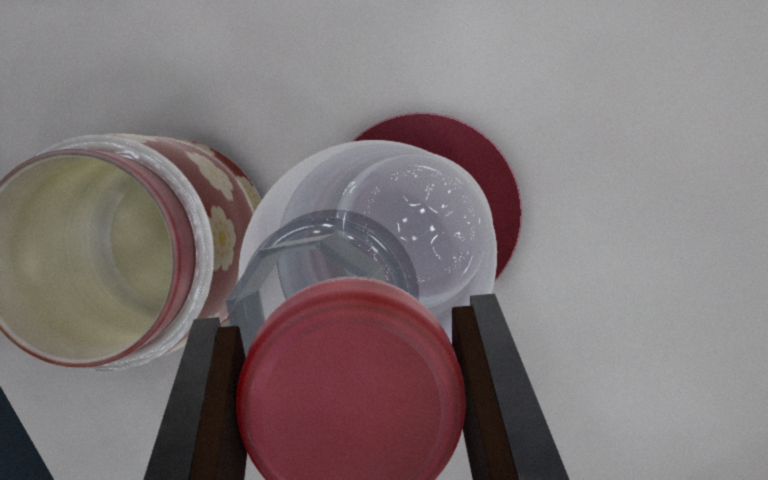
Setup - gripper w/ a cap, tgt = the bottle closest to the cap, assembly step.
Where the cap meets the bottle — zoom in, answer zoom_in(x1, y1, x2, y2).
zoom_in(200, 40, 640, 480)
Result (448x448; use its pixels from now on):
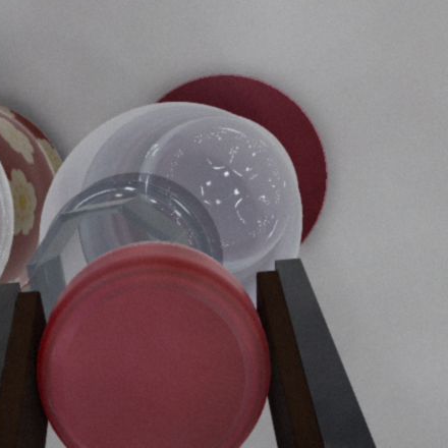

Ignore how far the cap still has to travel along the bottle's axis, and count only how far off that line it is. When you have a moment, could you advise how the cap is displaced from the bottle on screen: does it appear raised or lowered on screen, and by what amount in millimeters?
Lowered, 7.5 mm

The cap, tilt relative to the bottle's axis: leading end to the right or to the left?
Left

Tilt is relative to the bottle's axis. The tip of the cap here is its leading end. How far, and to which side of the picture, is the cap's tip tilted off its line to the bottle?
10° to the left

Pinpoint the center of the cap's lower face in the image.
(154, 342)

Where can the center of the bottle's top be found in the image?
(104, 285)

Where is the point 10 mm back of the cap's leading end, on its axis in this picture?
(154, 361)

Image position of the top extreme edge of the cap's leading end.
(154, 240)

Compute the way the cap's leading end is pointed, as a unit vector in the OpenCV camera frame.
[-0.04, -0.09, 1.00]

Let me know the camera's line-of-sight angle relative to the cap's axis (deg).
15

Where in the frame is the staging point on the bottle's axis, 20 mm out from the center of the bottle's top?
(70, 313)

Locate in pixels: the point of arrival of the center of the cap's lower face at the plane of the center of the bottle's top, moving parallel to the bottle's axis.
(161, 332)
